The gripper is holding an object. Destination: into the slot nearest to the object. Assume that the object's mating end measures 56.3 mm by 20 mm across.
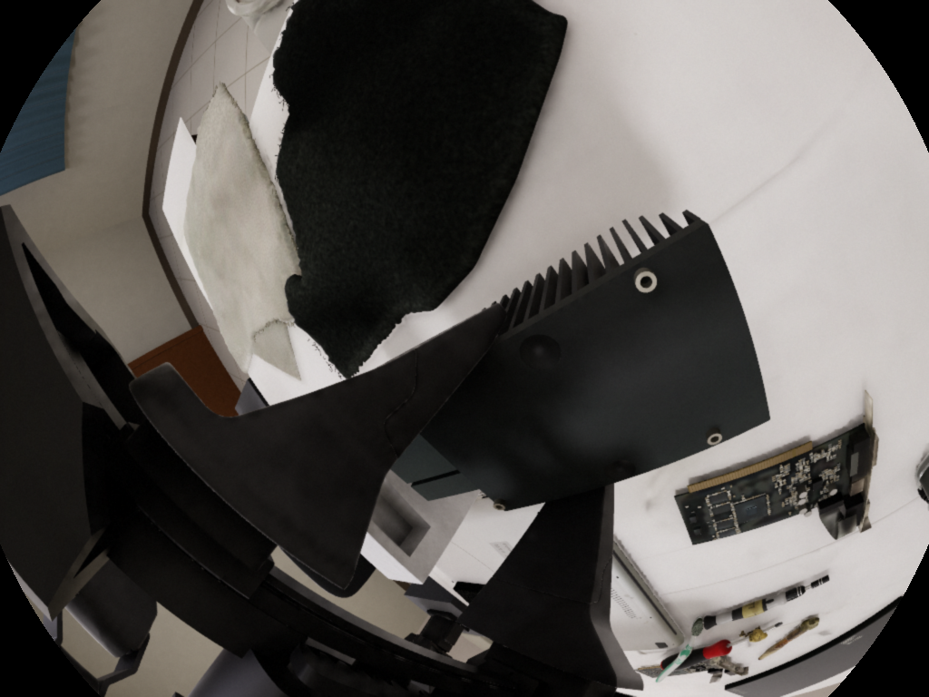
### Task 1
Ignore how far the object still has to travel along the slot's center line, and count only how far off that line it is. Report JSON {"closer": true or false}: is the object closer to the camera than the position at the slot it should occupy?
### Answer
{"closer": true}

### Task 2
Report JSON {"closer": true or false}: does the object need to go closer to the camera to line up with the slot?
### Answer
{"closer": false}

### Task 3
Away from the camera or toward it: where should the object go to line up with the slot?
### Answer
Away from it

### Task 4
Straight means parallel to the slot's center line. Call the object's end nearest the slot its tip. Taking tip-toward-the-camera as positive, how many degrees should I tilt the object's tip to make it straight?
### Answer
-5 degrees

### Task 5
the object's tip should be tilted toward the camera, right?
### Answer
no

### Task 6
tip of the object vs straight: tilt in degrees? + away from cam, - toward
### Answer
-5°

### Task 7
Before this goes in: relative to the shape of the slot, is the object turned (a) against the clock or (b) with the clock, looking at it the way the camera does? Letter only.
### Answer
a

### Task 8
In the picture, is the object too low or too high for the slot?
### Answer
It's too high in the picture.
